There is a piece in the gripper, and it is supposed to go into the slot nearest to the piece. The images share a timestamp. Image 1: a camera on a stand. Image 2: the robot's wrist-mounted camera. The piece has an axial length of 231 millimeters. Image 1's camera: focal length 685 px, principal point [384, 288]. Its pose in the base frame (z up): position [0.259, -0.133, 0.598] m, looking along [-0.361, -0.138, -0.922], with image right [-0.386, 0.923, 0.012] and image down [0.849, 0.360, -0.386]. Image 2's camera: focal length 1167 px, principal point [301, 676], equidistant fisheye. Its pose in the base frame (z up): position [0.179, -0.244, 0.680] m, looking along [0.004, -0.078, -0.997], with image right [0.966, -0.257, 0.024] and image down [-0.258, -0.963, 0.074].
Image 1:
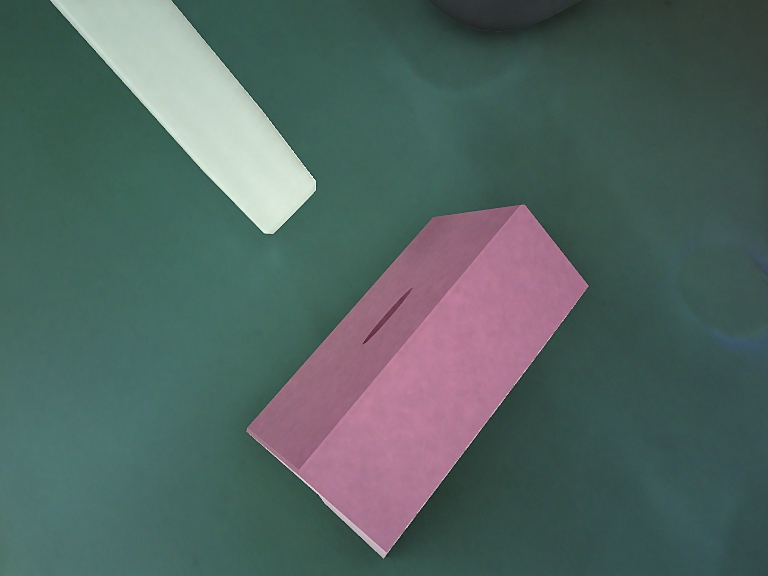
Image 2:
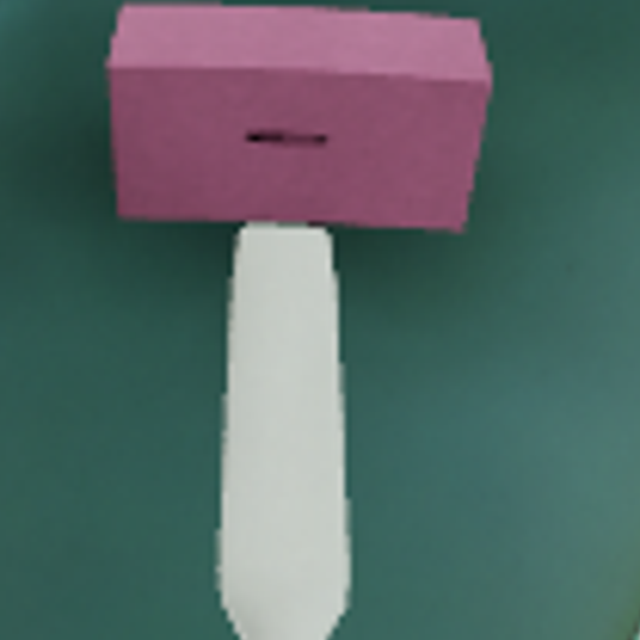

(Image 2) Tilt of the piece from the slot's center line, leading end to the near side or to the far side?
Far side
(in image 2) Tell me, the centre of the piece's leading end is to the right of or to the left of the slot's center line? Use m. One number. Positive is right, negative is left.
0.000
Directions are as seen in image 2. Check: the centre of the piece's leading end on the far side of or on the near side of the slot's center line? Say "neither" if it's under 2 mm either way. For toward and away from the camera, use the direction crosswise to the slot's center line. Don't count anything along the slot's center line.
neither
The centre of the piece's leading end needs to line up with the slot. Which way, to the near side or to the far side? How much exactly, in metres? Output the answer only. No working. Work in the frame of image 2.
0.002 m to the far side
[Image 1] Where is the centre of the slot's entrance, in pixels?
[388, 315]
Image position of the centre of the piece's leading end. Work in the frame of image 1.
[294, 211]
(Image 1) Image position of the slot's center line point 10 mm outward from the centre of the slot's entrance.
[360, 286]
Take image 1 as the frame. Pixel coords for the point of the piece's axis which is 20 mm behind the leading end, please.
[233, 140]
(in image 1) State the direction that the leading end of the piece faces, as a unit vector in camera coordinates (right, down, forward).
[0.57, 0.68, 0.46]
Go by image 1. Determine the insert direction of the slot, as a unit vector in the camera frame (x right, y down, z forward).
[0.64, 0.69, 0.33]
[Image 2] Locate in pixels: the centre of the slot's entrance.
[286, 138]
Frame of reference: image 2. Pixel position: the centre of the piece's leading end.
[284, 227]
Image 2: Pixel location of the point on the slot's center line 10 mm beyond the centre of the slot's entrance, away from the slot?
[286, 165]
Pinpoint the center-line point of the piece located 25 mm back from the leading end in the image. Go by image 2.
[284, 297]
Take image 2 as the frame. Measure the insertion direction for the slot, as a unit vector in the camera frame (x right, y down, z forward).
[0.00, -0.87, 0.50]
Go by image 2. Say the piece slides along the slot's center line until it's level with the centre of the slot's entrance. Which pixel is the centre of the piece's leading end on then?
[285, 132]
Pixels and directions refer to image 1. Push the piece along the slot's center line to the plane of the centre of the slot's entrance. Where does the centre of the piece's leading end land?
[391, 314]
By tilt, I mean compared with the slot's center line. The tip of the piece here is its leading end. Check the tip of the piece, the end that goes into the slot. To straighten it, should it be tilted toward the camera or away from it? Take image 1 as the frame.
Toward the camera
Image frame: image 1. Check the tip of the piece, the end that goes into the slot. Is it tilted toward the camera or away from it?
Away from it
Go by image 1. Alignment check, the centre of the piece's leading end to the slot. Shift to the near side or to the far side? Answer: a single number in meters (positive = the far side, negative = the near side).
0.001
